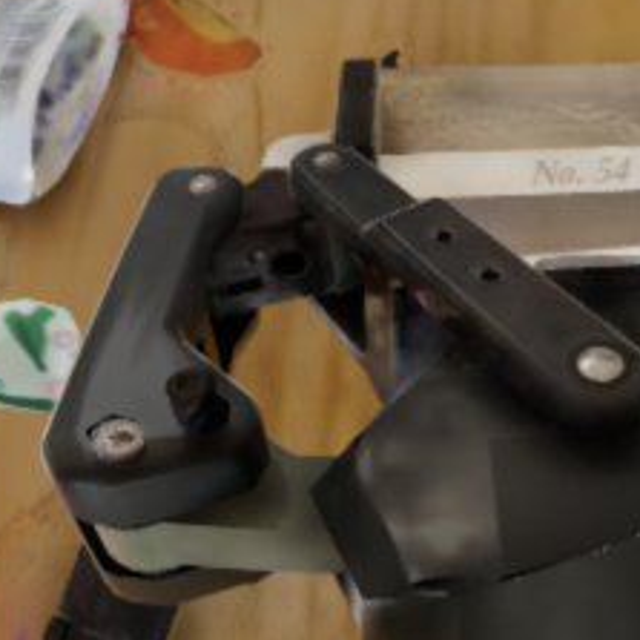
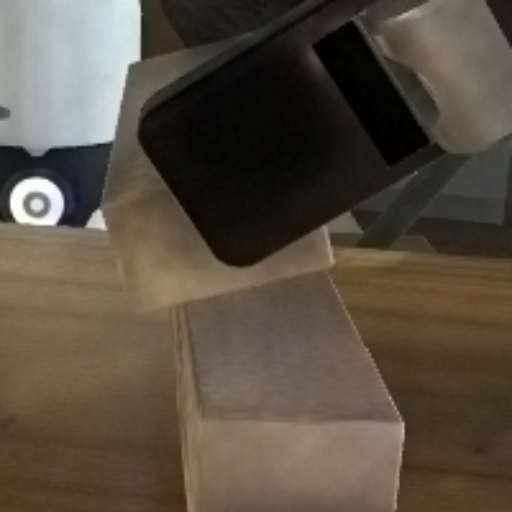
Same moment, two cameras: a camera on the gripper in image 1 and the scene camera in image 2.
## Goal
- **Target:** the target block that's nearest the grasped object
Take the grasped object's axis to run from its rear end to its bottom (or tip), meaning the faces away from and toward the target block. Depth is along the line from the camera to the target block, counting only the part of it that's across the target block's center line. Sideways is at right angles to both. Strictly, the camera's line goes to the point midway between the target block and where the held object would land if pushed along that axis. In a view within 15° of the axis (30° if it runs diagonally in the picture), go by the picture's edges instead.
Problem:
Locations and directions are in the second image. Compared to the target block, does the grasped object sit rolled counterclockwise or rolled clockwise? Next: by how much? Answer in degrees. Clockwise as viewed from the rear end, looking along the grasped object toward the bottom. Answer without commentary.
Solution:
Clockwise, 4°

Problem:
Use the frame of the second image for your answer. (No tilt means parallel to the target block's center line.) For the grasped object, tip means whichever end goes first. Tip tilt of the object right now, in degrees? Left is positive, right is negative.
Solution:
-17°

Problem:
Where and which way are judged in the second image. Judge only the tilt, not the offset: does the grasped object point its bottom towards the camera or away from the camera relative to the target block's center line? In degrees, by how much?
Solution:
Away, 5°

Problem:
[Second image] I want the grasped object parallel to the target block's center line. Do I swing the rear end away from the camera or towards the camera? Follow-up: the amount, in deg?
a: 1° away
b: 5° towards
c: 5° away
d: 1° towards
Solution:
c

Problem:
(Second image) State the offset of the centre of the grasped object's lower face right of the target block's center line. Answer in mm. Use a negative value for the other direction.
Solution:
-7

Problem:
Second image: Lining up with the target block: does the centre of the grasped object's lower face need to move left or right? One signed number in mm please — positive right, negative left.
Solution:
7

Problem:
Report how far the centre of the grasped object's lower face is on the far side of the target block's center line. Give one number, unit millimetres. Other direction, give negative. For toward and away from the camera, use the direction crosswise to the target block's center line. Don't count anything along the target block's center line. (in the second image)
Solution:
3

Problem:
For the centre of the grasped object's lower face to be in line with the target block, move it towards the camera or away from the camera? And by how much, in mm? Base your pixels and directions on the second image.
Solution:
Towards, 3 mm
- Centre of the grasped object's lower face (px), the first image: (544, 150)
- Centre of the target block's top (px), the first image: (517, 207)
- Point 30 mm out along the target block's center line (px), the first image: (546, 156)
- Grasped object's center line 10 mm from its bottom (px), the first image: (550, 119)
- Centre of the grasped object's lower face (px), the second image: (224, 193)
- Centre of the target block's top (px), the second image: (267, 312)
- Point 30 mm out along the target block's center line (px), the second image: (282, 110)
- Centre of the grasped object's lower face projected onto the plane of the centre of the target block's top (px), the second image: (218, 302)
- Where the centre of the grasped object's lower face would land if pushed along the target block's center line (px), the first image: (528, 179)
